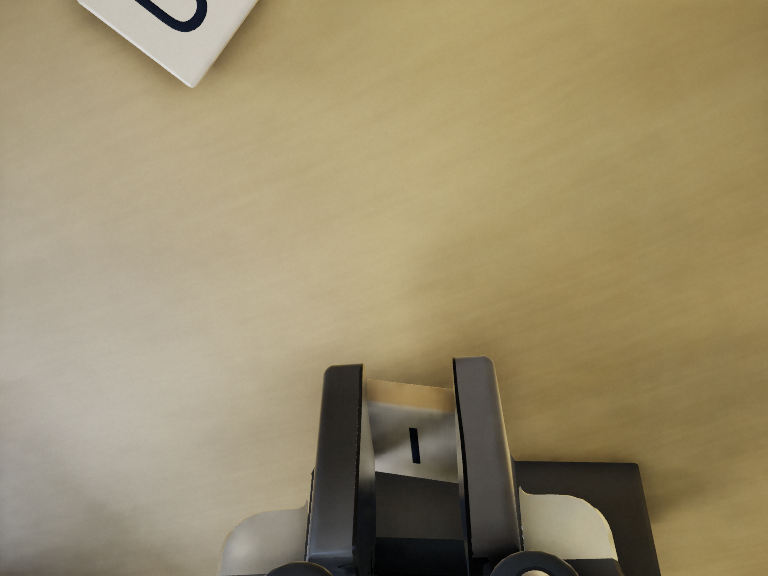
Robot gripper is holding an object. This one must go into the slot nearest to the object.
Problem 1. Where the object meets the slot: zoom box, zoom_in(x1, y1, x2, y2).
zoom_in(340, 316, 600, 576)
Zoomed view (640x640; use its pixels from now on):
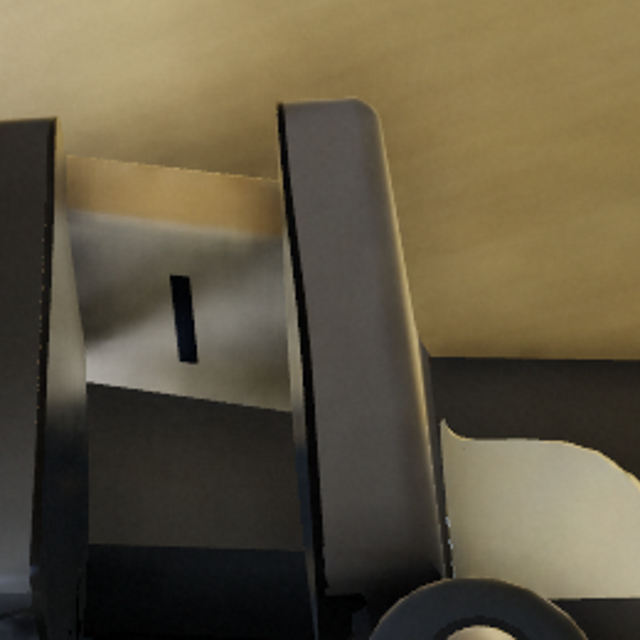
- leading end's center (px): (201, 369)
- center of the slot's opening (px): (178, 593)
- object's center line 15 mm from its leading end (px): (188, 236)
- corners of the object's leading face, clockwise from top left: (88, 320), (333, 354), (320, 421), (69, 383)
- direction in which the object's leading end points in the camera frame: [0.09, 0.77, 0.63]
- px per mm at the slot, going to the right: 13.4
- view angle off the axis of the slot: 35°
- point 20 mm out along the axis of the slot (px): (156, 416)
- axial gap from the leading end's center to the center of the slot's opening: 12.5 mm
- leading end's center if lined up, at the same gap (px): (164, 486)
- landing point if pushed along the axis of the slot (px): (211, 476)
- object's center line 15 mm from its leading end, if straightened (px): (186, 225)

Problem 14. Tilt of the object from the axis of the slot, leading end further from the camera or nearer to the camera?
further

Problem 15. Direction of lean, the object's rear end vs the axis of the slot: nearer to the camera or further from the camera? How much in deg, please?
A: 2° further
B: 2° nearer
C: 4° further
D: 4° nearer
D

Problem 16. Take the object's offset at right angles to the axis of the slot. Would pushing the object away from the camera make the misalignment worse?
Yes

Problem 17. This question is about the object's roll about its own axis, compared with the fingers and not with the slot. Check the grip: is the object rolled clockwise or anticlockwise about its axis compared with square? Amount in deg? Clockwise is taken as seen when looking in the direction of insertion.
clockwise, 14°

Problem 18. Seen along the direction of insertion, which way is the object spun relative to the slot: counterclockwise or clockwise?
It's spun clockwise.

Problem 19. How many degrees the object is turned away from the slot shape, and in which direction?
8° clockwise

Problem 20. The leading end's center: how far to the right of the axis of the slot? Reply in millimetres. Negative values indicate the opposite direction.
+3.6

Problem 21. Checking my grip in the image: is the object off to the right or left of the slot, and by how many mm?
Right, 3.6 mm
